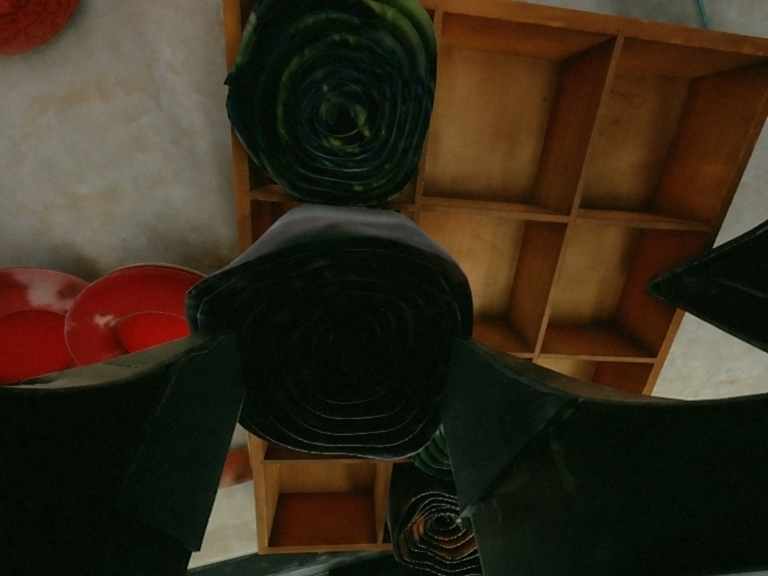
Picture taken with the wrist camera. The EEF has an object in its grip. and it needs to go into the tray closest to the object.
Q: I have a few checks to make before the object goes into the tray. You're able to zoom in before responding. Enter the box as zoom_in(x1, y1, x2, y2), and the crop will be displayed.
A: zoom_in(200, 80, 550, 430)
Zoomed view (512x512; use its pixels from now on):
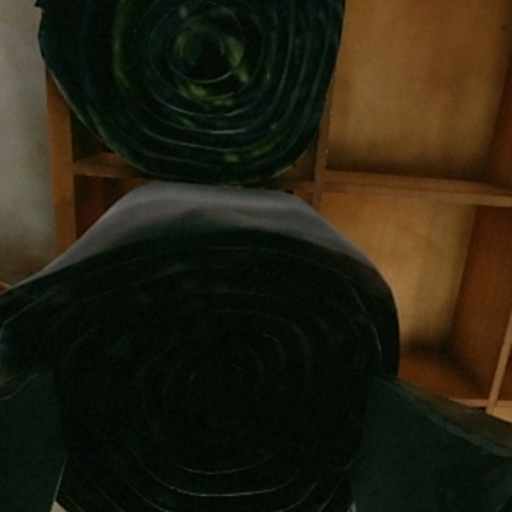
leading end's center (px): (214, 303)
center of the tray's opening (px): (193, 294)
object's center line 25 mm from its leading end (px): (214, 331)
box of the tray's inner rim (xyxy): [72, 173, 315, 394]
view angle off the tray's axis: 20°
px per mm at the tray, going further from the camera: 2.6
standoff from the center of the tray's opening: 11.1 mm
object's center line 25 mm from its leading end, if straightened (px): (213, 332)
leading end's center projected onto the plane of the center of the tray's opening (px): (215, 292)
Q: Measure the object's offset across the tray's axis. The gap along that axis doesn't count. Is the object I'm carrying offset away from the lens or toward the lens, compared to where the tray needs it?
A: It's offset toward the lens.
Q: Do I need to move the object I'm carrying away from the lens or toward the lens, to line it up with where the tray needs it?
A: I need to move it away from the lens.
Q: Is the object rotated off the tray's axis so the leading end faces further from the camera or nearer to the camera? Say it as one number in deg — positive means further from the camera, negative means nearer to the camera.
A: +1
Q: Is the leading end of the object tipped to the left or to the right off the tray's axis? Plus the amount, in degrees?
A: 0°
